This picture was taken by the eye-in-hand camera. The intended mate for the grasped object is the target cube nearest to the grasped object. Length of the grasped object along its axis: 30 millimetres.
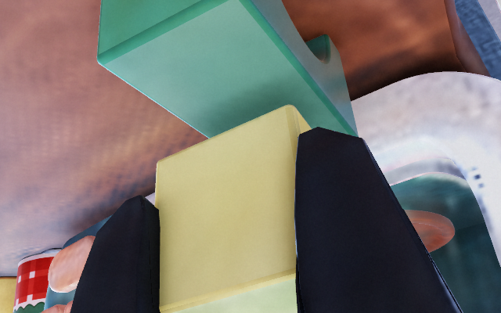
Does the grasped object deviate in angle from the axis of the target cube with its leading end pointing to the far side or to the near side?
Far side
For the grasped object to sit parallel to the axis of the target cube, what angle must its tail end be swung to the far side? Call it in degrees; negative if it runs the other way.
9
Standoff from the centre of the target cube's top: 1.31 cm
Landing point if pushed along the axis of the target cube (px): (251, 114)
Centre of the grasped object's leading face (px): (257, 168)
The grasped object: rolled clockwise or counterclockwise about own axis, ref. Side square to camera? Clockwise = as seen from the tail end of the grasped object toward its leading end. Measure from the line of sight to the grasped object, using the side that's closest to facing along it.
Counterclockwise
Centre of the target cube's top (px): (252, 110)
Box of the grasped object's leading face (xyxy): [153, 99, 349, 217]
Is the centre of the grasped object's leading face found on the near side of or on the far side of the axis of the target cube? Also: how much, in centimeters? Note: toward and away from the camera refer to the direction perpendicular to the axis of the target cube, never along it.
Far side, 0.18 cm
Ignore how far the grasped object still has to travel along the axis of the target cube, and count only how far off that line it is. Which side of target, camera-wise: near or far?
Far.
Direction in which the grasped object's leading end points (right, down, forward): [-0.08, -0.81, 0.59]
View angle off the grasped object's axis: 56°
